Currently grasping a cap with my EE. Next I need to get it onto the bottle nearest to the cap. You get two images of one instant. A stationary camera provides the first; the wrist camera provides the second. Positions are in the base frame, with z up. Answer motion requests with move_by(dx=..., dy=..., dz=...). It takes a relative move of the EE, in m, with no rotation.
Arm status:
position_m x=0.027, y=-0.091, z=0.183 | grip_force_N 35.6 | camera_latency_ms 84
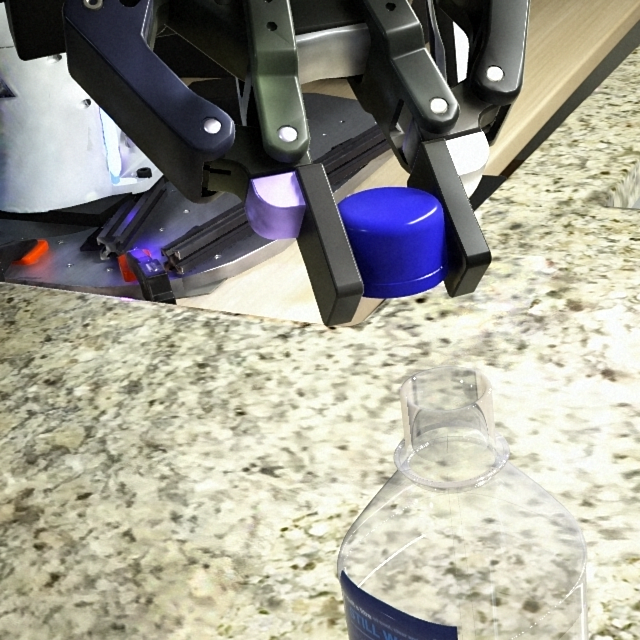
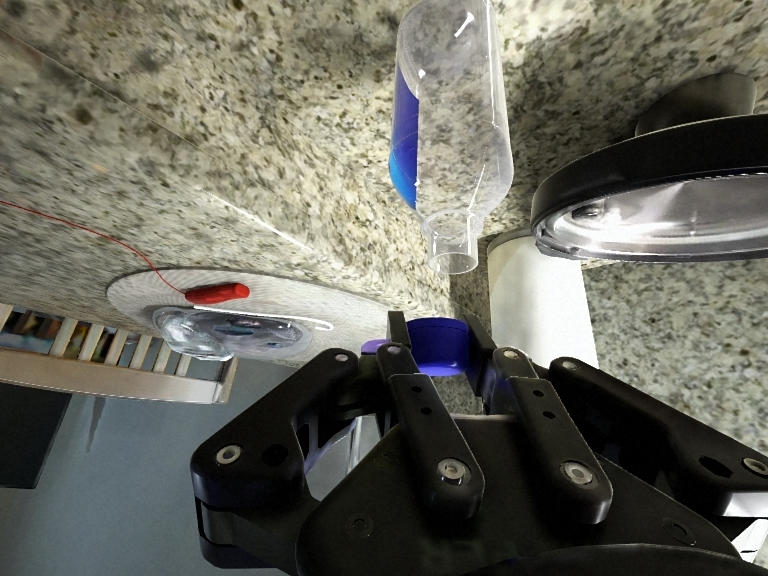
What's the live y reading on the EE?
-0.091 m
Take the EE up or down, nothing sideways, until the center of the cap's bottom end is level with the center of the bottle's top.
move_by(dx=0.000, dy=0.000, dz=-0.036)
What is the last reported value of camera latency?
84 ms
